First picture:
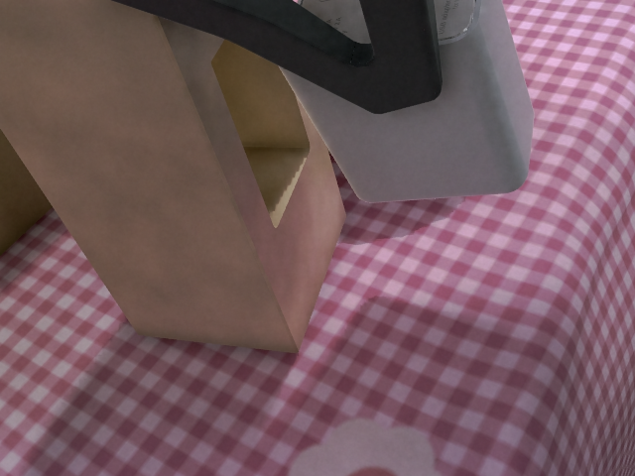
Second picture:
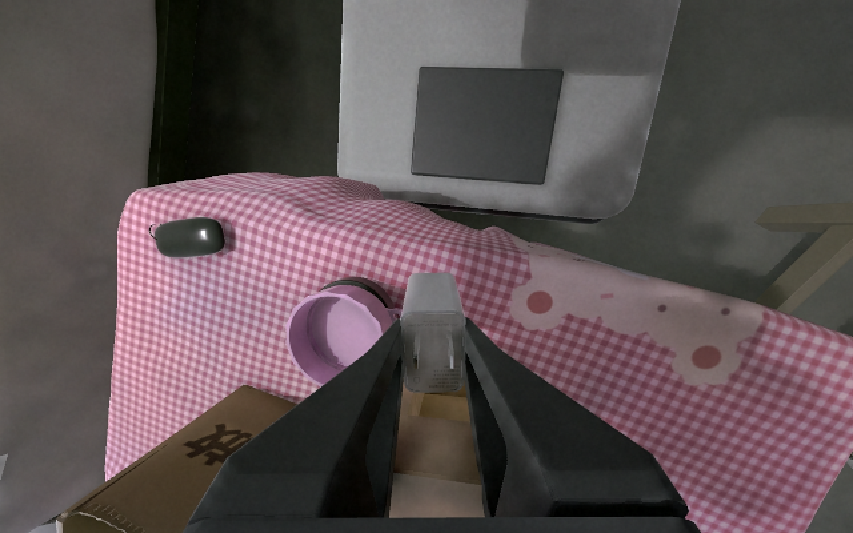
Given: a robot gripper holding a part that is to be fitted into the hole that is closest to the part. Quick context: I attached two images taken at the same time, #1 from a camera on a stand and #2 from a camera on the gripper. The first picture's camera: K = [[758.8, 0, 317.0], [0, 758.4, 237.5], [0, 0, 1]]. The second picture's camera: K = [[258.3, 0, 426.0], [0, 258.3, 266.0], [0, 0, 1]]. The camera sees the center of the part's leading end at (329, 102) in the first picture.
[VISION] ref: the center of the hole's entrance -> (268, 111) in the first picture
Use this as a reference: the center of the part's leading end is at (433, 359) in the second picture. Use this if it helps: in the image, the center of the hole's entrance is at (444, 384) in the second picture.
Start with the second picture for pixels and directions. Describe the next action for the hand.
Swing the part's back end 9 degrees away from the viewer, pivoting on its leading end. Roll it 8 degrees clockwise, as seen from its back end. Move the part 5.8 mm to the right and 2.8 mm toward the viewer. Then slide it straight in.
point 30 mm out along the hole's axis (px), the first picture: (400, 111)
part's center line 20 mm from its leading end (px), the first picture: (414, 90)
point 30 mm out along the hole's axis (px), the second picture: (444, 329)
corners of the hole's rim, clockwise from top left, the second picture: (423, 358), (472, 362), (474, 422), (406, 414)
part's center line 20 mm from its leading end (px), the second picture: (432, 325)
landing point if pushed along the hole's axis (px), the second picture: (433, 380)
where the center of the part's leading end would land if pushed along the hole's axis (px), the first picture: (279, 102)
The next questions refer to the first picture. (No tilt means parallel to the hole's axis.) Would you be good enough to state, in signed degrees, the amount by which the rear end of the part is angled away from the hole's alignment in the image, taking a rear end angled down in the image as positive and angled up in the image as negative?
-7°
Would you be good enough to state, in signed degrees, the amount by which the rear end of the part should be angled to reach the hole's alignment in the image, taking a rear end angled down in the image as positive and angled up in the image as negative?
+7°
